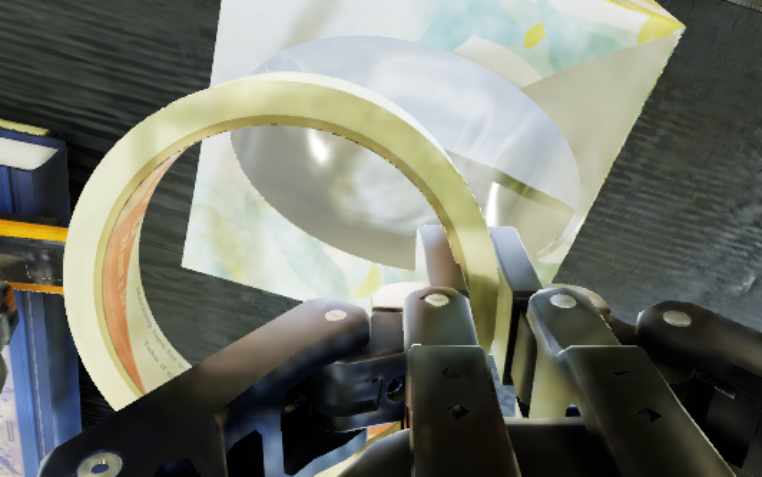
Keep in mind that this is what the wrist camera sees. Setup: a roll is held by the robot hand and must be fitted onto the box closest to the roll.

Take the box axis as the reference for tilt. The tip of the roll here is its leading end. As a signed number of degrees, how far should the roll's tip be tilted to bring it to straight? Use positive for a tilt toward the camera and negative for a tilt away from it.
+15°

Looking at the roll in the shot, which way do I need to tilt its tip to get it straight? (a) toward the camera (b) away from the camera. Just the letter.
a
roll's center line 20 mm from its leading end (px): (283, 298)
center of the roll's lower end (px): (293, 268)
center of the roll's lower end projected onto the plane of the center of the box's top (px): (316, 198)
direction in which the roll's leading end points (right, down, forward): [0.00, -0.35, 0.94]

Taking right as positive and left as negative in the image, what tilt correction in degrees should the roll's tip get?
2°

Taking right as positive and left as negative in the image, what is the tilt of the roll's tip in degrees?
-2°
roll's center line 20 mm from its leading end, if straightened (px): (277, 317)
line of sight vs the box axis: 25°
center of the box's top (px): (399, 163)

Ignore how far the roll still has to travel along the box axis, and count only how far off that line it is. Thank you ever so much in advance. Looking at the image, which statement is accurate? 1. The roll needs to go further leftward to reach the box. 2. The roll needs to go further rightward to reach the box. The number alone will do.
2

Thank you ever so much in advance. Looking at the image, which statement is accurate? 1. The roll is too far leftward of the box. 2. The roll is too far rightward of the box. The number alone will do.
1

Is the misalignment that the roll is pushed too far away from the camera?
Yes

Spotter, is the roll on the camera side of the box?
No
